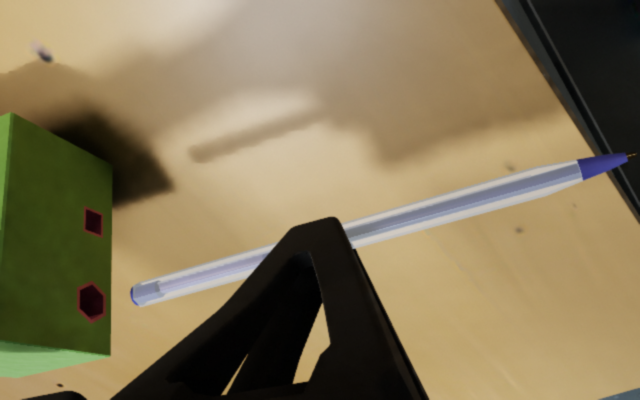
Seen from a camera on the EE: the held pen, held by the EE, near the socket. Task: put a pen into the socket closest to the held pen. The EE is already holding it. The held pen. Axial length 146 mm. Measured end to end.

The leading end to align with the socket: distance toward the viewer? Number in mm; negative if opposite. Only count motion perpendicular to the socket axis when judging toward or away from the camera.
1.8

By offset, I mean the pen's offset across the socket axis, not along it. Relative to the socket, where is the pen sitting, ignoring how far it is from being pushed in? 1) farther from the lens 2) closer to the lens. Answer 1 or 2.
1

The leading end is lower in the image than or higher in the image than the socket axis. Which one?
Lower

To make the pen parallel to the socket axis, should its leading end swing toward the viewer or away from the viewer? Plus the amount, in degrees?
0°

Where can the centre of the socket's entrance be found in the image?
x=91, y=301

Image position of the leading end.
x=136, y=296

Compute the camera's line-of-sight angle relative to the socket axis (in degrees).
49°

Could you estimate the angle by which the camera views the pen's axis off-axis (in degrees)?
53°

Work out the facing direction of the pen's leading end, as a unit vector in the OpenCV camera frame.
[-0.90, 0.28, 0.33]

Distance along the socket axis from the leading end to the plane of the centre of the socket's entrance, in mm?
15.7 mm

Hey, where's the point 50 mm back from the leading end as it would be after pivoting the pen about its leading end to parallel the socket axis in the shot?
x=278, y=259
